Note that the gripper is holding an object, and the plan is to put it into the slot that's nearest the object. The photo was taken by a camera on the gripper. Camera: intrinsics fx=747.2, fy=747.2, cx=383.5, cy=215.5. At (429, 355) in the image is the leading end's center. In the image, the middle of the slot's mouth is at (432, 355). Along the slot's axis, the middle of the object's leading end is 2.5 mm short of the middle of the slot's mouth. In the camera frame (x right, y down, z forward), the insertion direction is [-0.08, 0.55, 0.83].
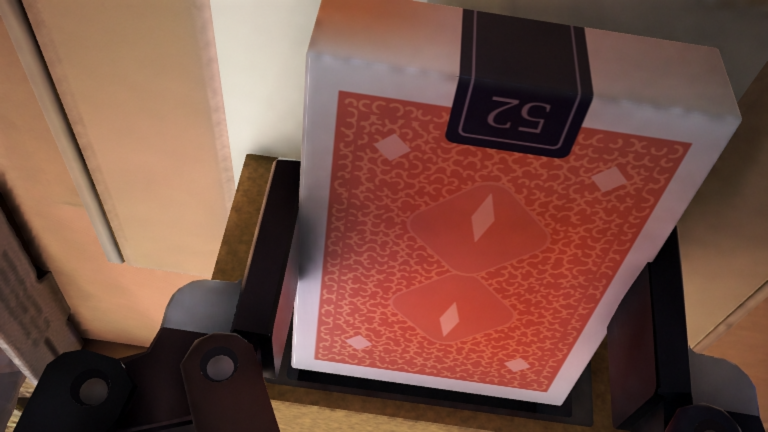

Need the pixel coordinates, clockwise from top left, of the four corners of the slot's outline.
(302, 294), (570, 333), (572, 419), (285, 378)

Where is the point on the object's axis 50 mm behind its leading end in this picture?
(468, 223)

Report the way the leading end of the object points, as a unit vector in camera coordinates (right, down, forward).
[-0.11, 0.66, 0.74]

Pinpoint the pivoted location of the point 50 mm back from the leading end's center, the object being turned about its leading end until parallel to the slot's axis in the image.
(464, 251)

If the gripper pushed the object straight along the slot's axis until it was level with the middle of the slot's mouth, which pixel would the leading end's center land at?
(427, 359)

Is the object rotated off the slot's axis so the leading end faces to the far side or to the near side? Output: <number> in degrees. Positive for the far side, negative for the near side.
-7.8

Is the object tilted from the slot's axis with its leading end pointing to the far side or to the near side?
near side

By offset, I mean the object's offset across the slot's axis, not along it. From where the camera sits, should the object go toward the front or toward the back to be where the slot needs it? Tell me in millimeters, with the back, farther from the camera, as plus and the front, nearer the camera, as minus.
+2 mm

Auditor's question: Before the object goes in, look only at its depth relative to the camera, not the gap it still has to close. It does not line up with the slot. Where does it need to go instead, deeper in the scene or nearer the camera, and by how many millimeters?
Deeper in the scene, 2 mm
